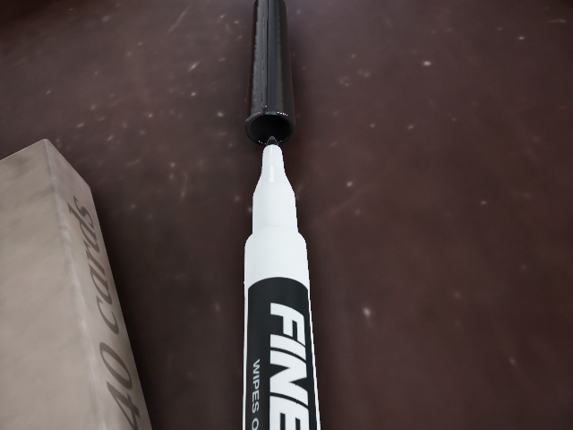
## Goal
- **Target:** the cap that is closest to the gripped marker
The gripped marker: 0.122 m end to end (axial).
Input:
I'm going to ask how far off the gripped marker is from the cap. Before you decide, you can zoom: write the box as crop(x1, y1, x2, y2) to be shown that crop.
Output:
crop(180, 80, 350, 250)
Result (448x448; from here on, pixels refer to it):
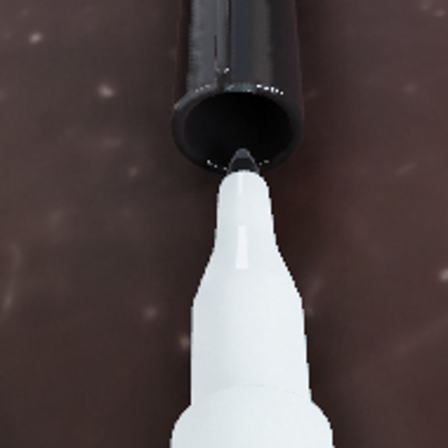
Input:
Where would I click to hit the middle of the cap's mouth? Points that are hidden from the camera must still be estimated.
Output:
[237, 132]
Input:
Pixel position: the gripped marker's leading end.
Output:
[242, 151]
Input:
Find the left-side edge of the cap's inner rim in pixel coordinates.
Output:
[184, 132]
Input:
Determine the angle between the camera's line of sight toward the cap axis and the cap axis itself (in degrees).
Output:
45.6 degrees
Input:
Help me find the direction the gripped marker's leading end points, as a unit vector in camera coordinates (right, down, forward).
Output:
[-0.04, -0.70, 0.72]
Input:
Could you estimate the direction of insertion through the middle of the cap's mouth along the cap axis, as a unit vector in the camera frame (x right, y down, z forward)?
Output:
[-0.02, -0.82, 0.58]
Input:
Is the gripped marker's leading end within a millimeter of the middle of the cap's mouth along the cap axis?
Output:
yes
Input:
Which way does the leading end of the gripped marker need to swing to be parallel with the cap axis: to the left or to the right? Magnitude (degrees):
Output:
right, 0.9 degrees
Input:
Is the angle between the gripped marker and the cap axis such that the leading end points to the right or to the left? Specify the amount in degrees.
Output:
left, 0.9 degrees
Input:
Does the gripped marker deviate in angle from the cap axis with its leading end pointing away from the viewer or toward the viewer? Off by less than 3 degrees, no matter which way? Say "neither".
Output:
away
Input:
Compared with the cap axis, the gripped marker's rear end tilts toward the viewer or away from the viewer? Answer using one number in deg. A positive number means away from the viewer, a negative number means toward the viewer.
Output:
-10.6
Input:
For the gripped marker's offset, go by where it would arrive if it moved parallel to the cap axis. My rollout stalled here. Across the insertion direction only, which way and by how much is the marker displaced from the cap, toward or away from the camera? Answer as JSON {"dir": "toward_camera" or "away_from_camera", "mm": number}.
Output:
{"dir": "away_from_camera", "mm": 2.2}
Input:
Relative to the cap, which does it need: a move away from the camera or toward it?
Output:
toward
